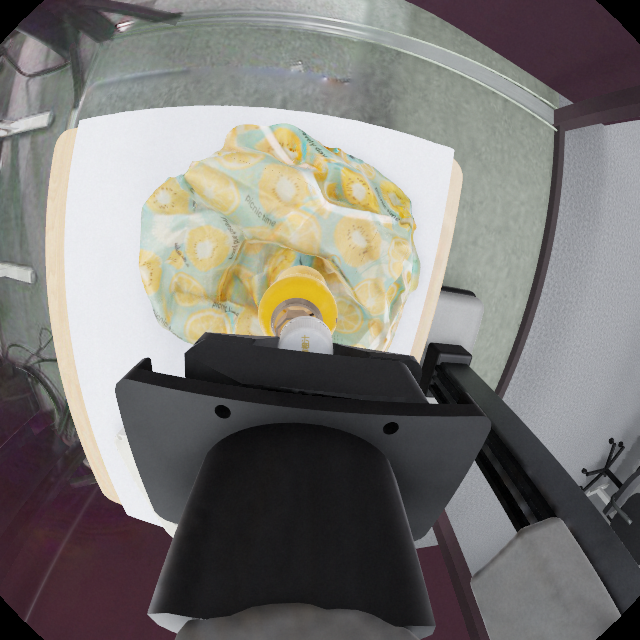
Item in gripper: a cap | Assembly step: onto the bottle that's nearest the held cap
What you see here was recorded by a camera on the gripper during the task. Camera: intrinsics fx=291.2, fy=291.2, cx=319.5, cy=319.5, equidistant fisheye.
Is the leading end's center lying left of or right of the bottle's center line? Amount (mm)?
6.6 mm right
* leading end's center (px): [305, 340]
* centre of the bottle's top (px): [295, 336]
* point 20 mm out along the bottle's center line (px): [293, 349]
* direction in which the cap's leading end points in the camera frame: [-0.03, -0.34, 0.94]
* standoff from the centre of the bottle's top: 7.3 mm
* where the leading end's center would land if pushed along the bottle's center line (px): [305, 336]
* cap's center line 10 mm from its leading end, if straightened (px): [305, 347]
